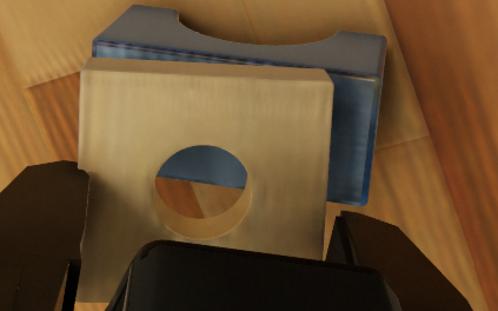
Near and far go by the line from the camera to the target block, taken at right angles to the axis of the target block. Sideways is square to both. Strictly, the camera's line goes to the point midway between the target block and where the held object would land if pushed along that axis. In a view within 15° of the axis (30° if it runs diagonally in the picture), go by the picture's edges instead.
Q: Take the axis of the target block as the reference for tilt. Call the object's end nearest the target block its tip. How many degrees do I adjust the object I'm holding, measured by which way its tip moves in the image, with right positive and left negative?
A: 10.3°
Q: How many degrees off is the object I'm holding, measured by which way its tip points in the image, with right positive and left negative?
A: -10.3°
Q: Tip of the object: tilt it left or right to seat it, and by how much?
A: Right by 10.3°
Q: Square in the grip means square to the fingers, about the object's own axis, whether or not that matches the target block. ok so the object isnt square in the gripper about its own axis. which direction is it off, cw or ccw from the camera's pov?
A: ccw
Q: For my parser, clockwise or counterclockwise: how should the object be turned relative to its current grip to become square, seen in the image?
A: clockwise
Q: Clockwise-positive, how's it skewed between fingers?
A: -7.3°
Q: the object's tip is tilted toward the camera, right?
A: no
